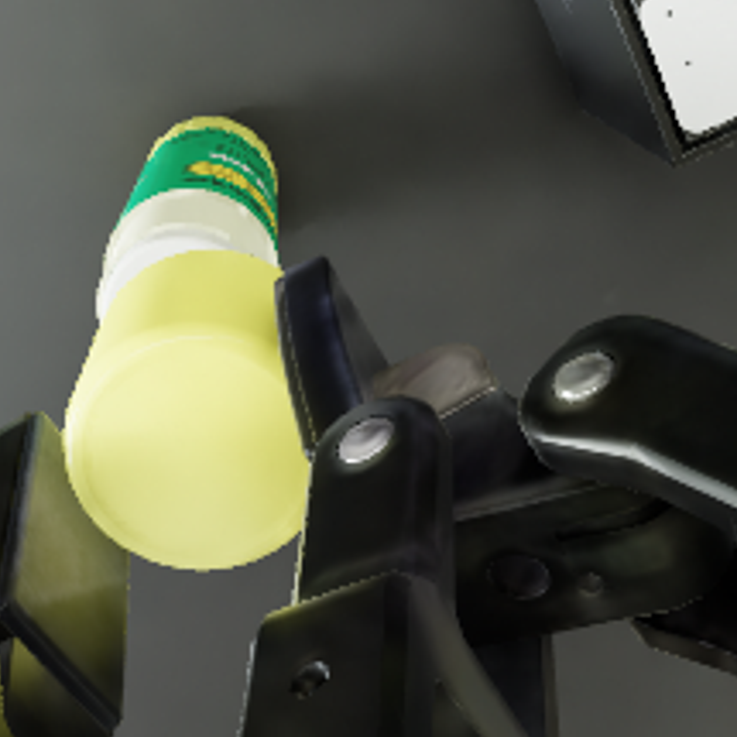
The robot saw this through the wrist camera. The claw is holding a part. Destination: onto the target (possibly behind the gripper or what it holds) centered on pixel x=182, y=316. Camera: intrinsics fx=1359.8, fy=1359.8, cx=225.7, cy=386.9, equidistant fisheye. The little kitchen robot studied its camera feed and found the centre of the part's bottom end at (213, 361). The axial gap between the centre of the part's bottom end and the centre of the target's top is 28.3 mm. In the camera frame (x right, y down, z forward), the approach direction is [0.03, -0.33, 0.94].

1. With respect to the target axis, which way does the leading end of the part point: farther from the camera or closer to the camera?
Closer
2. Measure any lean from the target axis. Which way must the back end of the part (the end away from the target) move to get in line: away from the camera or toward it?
Toward it
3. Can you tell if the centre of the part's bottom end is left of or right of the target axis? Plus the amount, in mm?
5.2 mm right
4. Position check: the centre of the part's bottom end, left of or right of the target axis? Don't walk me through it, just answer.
Right
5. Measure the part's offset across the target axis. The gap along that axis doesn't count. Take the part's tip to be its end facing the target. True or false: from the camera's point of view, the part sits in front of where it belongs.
True
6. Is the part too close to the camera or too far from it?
Too close
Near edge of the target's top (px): (194, 237)
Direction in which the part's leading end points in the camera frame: [0.05, -0.38, 0.92]
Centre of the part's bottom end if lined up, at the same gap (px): (170, 378)
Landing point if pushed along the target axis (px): (219, 302)
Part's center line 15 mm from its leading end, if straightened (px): (208, 400)
